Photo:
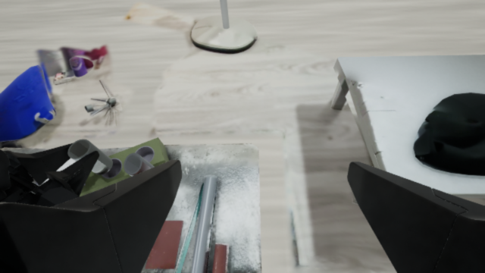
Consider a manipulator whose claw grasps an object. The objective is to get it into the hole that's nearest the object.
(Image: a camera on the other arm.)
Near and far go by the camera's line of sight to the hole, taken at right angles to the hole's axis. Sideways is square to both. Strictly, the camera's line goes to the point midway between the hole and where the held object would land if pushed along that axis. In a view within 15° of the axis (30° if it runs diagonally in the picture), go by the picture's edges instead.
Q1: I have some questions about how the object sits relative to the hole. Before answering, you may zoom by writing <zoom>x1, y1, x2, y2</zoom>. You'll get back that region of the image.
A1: <zoom>40, 110, 140, 210</zoom>
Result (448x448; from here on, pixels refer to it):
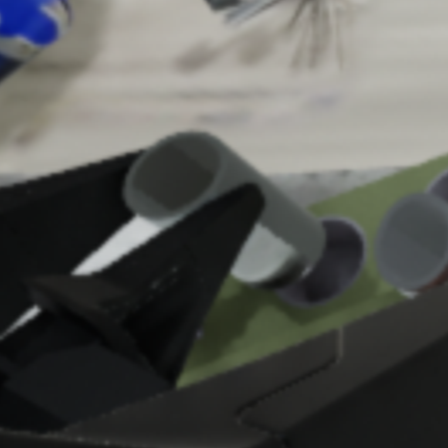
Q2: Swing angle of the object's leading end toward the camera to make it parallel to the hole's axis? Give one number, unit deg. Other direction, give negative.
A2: 0.3
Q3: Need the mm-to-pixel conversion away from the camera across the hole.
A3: 2.1
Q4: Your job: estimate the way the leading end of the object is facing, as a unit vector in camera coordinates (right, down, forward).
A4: [0.01, 0.53, 0.85]
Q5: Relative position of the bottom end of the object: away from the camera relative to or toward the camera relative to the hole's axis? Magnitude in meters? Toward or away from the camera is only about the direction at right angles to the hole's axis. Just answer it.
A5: 0.0083 m away
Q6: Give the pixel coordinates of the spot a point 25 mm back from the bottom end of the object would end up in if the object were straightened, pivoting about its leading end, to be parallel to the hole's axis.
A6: [240, 224]
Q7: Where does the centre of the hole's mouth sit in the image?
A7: [319, 260]
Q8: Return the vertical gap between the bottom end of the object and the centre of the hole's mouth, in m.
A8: 0.0104
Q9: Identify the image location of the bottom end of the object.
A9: [282, 249]
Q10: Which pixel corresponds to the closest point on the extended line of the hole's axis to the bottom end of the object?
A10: [304, 250]
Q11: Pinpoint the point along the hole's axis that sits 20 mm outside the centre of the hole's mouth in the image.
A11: [289, 241]
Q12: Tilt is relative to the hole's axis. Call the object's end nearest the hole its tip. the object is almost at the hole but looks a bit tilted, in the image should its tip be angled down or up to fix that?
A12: its tip should be angled up.
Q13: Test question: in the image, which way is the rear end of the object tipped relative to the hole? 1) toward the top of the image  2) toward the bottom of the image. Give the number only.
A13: 1
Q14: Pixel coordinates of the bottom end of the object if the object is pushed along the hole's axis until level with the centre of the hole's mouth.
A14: [297, 259]
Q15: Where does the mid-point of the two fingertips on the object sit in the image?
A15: [214, 172]
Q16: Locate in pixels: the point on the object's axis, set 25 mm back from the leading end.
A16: [243, 222]
